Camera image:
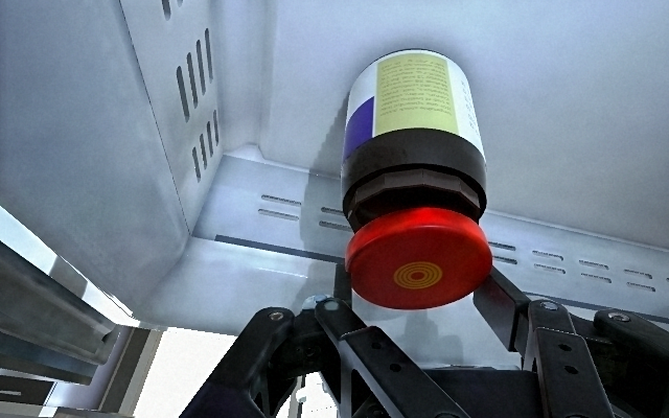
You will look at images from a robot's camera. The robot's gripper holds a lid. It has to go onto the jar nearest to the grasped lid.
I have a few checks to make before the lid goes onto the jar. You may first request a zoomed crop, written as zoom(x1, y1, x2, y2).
zoom(290, 160, 520, 390)
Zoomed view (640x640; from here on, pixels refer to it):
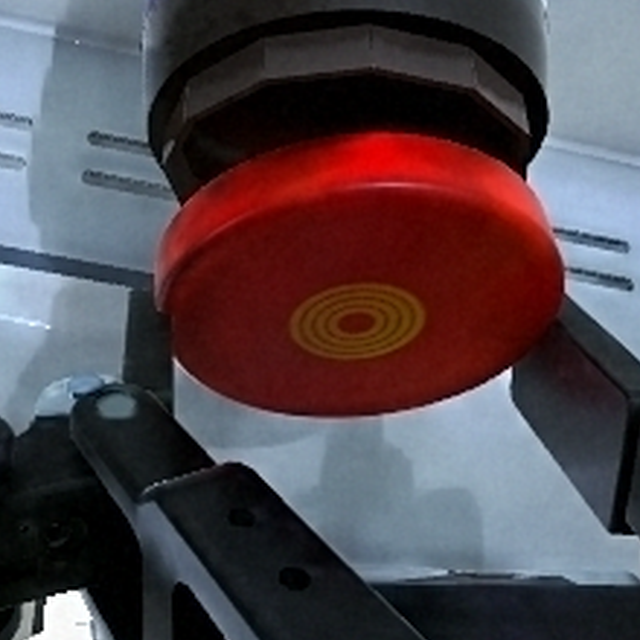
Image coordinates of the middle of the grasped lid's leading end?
[345, 267]
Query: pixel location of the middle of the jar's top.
[340, 179]
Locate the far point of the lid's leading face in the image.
[353, 368]
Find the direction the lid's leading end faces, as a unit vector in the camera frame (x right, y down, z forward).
[0.02, -0.70, 0.72]
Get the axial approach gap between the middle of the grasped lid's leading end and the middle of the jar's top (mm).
8.8
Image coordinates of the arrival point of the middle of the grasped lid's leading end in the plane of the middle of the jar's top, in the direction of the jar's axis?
[344, 221]
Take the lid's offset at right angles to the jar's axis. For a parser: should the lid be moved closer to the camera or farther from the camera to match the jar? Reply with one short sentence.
It should be moved closer to the camera.
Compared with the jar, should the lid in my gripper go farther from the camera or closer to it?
It should go closer to the camera.
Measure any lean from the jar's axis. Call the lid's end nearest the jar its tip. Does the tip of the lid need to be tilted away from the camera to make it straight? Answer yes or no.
no
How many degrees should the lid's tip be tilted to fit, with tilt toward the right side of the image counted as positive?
7°
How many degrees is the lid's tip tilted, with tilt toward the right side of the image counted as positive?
-7°
